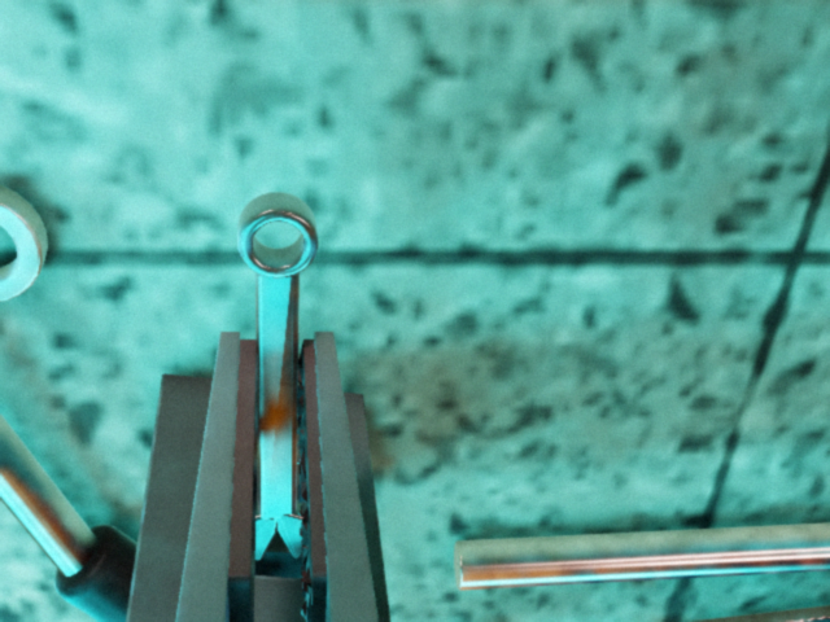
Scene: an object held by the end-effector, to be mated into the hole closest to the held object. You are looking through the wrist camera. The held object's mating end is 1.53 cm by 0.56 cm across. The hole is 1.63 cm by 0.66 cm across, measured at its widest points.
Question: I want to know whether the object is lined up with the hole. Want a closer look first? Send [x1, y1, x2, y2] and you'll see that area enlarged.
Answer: [100, 342, 380, 622]
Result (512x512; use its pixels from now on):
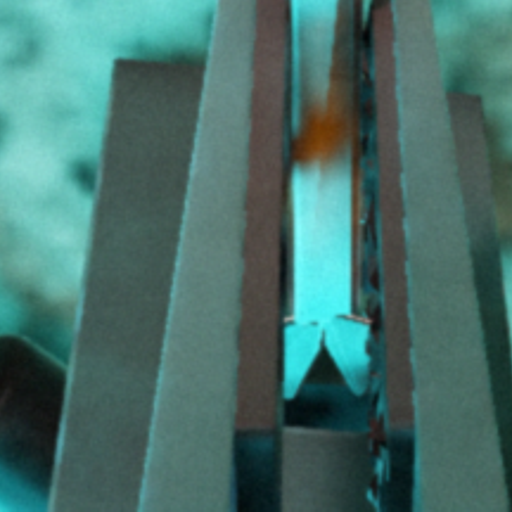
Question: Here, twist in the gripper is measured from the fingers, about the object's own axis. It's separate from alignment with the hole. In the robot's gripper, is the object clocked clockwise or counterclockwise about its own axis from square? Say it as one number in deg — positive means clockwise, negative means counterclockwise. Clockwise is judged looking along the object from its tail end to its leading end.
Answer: -1
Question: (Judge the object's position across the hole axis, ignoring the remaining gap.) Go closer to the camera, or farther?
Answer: Closer.
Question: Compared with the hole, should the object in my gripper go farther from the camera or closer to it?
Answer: It should go closer to the camera.
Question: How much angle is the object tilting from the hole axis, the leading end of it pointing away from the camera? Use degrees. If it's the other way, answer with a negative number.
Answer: 0
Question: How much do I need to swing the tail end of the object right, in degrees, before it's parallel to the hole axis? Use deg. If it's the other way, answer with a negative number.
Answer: 9
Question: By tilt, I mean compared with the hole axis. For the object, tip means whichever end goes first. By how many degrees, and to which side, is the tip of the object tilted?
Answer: 9° to the right
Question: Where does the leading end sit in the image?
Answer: (323, 384)
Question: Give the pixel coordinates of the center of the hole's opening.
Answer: (349, 408)
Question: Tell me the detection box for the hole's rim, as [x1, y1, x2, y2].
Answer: [276, 384, 421, 432]
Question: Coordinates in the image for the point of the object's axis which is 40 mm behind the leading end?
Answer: (323, 101)
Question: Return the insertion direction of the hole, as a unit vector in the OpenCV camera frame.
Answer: [-0.23, 0.81, 0.53]
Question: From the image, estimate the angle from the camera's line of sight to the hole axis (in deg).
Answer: 42°
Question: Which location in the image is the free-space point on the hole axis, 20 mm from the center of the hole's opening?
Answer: (379, 280)
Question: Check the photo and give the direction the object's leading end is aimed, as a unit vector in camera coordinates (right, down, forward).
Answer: [-0.08, 0.84, 0.54]
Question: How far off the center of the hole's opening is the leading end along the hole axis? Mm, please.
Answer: 2 mm
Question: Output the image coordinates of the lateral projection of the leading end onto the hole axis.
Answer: (351, 397)
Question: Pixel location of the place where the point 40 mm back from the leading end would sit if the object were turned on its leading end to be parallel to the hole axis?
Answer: (384, 111)
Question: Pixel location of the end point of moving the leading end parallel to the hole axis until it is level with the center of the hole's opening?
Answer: (321, 394)
